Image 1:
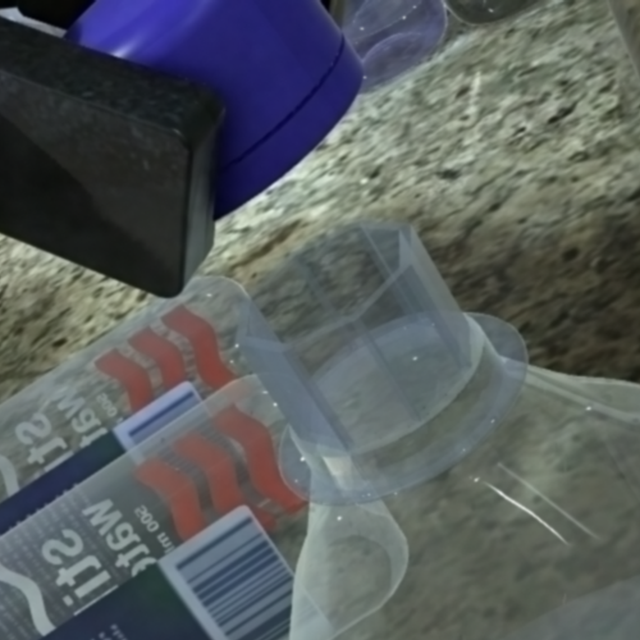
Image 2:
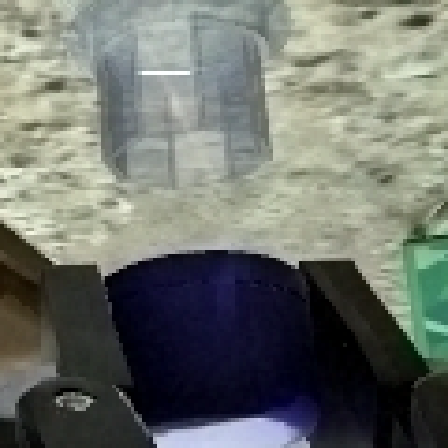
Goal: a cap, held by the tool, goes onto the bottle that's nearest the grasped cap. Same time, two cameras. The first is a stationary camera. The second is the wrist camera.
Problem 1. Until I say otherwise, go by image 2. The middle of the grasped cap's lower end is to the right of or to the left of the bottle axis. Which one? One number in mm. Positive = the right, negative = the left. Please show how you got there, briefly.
Leading end at (197,292), bottle at (187,160)
Gap along the axis ≈ 18.7 mm
Pushed straight on, it lands at (187,164)
Its miss has a component of 0.9 px to the left
Scale that way ≈ 7.19 px/mm
Offset = 0.9 / 7.19 = 0.1 mm
=> -0.1
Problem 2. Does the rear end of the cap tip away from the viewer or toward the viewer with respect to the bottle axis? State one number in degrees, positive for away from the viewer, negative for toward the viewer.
-6
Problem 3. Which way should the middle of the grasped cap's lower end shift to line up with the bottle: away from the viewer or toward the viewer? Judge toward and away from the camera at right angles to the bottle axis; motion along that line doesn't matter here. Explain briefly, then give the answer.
Image 2: leading end at (197,292), bottle at (187,160)
Image 1: leading end at (252,146), bottle at (322,283)
Let g be the gap along the axis, d the offset away from image 2's camera, and s the offset to the right in image 2
s ≈ -0.1 mm
In image 2 it looks 18.1 mm out along the axis: 0.93 g + 0.36 d = 18.1
In image 1 it looks 1.6 mm across the axis (right is positive): 0.88 d + 0.47 s = 1.6
Solving: g = 18.7 mm, d = 1.9 mm
=> toward
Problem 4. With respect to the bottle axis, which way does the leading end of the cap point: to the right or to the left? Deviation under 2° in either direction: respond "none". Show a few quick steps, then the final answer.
Leading end at (197,292)
20 mm back along its center line: (209,436)
If it were straight, that would be at (209,440)
The difference has a component of 1.0 px to the right
At about 7.75 px/mm, that's 1.0 / 7.75 = 0.1 mm
Its rear end leans asin(0.1 / 20) = 0° that way
=> none
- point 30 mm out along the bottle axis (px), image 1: (184,65)
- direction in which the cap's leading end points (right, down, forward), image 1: [0.60, 0.70, 0.39]
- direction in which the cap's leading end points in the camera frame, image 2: [-0.03, -0.91, 0.42]
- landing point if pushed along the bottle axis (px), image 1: (335,279)
